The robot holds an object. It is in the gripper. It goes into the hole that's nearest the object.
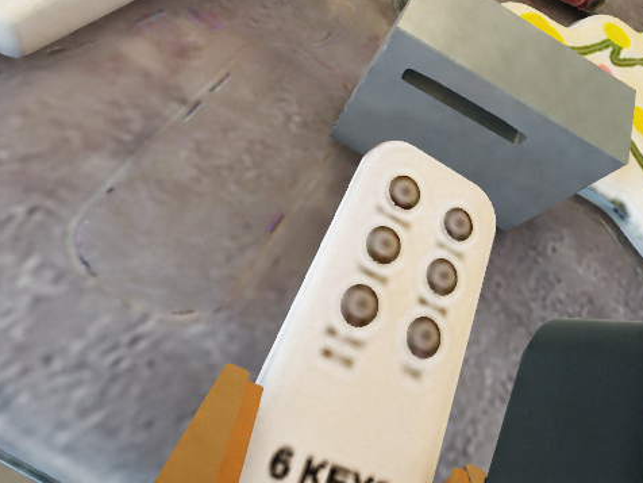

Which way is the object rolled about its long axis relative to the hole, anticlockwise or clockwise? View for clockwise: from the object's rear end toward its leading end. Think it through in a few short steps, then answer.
Across its leading end, its midline runs from (393, 137) to (485, 194)
Matched to the hole, that would run from (391, 140) to (489, 192)
So it's rolled about 7° clockwise
So: Clockwise
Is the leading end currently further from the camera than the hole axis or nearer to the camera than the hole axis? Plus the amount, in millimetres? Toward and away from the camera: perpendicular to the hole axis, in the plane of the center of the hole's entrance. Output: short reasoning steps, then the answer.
Leading end at (441, 167), hole at (465, 107)
Gap along the axis ≈ 20.5 mm
Pushed straight in, it lands at (464, 106)
Its miss has a component of 0.7 px nearer to the camera
Scale that way ≈ 2.24 px/mm
Offset = 0.7 / 2.24 = 0.3 mm
So: 0.3 mm nearer
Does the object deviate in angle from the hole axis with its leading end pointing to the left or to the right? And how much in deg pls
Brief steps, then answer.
Leading end at (441, 167)
50 mm back along its center line: (364, 382)
If it were straight, that would be at (361, 380)
The difference has a component of 3.3 px to the right
At about 5.25 px/mm, that's 3.3 / 5.25 = 0.6 mm
Its rear end leans asin(0.6 / 50) = 1° that way, so its leading end points to the left
So: 1 degree left
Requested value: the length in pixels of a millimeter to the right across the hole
3.7
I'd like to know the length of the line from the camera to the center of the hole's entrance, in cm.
14.7 cm
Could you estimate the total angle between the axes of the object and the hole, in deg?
1
